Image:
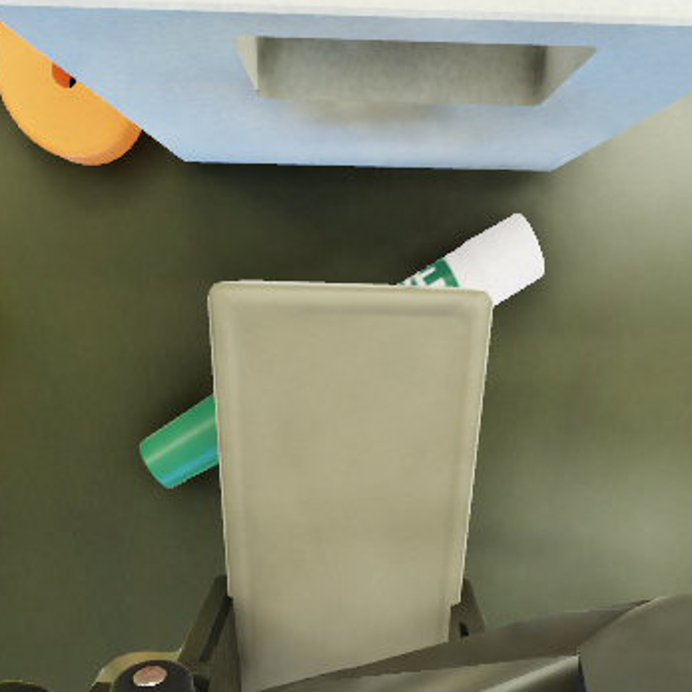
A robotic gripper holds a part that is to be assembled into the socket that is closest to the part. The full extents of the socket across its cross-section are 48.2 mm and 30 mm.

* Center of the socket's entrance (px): (407, 76)
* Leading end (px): (352, 284)
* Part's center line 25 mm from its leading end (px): (348, 426)
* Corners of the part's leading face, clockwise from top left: (206, 281), (238, 280), (467, 287), (494, 290)
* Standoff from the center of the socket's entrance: 28.6 mm
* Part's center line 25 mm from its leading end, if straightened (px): (350, 426)
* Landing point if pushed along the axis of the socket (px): (355, 84)

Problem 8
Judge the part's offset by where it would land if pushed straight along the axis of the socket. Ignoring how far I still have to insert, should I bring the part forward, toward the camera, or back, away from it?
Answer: I should bring it forward.

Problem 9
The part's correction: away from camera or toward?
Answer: Toward the camera.

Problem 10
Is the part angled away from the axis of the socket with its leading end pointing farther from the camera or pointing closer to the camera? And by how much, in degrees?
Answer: 1 degree closer

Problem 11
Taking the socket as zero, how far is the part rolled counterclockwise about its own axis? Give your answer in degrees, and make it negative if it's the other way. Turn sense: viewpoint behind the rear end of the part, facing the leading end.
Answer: 1

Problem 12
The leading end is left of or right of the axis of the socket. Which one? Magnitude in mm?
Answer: 8.0 mm left

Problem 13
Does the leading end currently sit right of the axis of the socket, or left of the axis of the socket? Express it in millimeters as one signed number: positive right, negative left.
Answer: -8.0

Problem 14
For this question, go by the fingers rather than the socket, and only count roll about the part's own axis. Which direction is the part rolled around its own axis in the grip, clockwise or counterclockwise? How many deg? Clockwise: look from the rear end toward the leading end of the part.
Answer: 1 degree counterclockwise

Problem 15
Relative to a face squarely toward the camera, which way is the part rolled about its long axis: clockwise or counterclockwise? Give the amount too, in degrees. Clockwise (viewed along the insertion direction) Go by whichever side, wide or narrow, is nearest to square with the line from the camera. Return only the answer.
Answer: 1 degree counterclockwise

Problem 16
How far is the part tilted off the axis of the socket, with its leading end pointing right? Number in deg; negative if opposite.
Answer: 1
